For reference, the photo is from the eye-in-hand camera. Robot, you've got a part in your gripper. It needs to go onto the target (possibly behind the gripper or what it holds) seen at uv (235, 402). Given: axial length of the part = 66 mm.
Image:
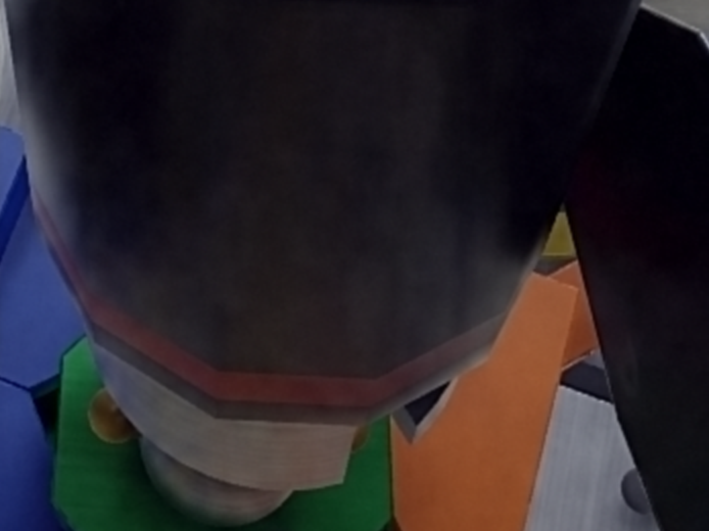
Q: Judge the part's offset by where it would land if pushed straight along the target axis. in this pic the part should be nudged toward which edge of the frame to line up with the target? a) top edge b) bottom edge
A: b
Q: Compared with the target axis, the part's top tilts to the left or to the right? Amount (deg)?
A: Left, 1°
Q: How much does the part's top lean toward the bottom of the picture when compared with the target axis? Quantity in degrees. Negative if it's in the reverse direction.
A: -12
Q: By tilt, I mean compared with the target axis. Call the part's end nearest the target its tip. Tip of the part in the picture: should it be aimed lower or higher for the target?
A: higher
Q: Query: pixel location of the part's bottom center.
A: (273, 295)
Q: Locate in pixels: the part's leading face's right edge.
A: (466, 293)
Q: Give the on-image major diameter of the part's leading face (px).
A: 389 px
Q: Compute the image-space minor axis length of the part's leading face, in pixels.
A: 357 px
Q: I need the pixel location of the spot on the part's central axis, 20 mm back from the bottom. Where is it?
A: (288, 162)
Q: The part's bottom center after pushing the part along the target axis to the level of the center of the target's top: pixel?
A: (266, 314)
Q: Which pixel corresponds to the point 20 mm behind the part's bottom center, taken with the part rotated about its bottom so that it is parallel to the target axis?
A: (300, 223)
